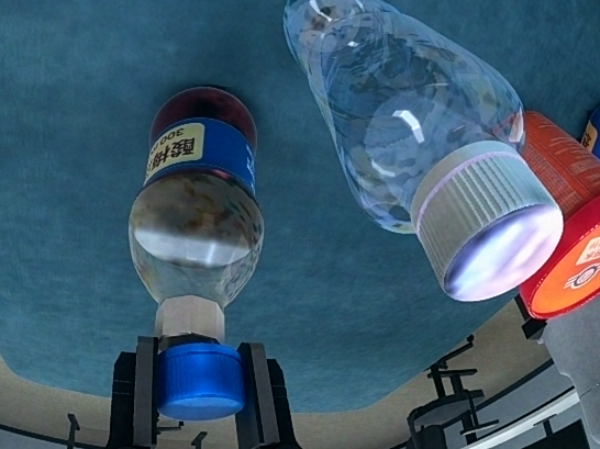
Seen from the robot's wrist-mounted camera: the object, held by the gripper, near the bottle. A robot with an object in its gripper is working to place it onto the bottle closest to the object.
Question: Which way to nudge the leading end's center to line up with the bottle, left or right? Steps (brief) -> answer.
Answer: Leading end at (197, 362), bottle at (188, 348)
Gap along the axis ≈ 4.1 mm
Pushed straight on, it lands at (197, 352)
Its miss has a component of 9.8 px right
Scale that way ≈ 2.84 px/mm
Offset = 9.8 / 2.84 = 3.5 mm
=> left
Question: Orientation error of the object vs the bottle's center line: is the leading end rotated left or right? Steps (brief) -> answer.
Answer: Leading end at (197, 362)
10 mm back along its center line: (199, 388)
If it were straight, that would be at (196, 388)
The difference has a component of 2.7 px right
At about 2.98 px/mm, that's 2.7 / 2.98 = 0.9 mm
Its rear end leans asin(0.9 / 10) = 5° that way, so its leading end points left
=> left
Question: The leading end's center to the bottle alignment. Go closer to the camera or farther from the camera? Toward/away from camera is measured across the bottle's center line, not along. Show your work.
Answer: Leading end at (197, 362), bottle at (188, 348)
Gap along the axis ≈ 4.1 mm
Pushed straight on, it lands at (197, 352)
Its miss has a component of 2.6 px farther from the camera
Scale that way ≈ 1.21 px/mm
Offset = 2.6 / 1.21 = 2.1 mm
=> closer
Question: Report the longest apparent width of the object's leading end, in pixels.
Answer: 87
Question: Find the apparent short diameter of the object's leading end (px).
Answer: 36
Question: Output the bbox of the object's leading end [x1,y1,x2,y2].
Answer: [153, 342, 240, 378]
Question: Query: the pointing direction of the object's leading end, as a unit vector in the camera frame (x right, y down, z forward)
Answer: [-0.10, -0.70, 0.71]
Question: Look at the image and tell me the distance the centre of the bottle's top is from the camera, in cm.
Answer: 13.4 cm
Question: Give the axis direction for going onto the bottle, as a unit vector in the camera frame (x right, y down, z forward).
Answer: [-0.01, -0.70, 0.71]
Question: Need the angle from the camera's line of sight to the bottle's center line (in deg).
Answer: 64
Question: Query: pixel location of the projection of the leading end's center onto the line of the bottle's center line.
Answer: (187, 359)
